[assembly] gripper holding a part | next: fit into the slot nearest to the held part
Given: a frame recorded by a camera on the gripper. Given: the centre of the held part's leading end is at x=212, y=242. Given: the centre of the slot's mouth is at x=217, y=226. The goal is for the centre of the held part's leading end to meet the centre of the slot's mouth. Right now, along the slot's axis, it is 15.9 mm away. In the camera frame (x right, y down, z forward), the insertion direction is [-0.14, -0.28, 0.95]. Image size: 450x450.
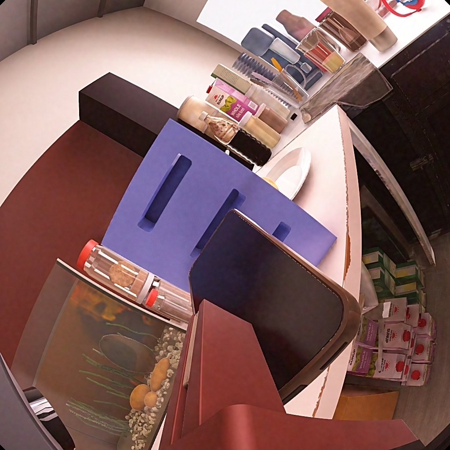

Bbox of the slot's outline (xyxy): [189, 187, 247, 263]
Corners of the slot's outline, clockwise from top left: x=233, y=187, x=247, y=196, x=202, y=263, x=189, y=255
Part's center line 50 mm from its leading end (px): x=223, y=266
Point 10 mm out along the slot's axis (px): x=218, y=229
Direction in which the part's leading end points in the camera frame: [-0.21, -0.25, 0.95]
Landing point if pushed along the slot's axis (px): x=211, y=237
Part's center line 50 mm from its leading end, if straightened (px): x=218, y=268

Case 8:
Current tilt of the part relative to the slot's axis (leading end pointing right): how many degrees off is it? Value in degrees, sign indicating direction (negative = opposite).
-4

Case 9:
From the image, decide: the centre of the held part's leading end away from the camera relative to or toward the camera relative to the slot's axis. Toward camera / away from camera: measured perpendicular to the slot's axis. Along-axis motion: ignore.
Away

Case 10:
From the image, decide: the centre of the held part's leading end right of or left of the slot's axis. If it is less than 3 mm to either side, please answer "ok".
Left
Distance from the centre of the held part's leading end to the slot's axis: 12.2 mm
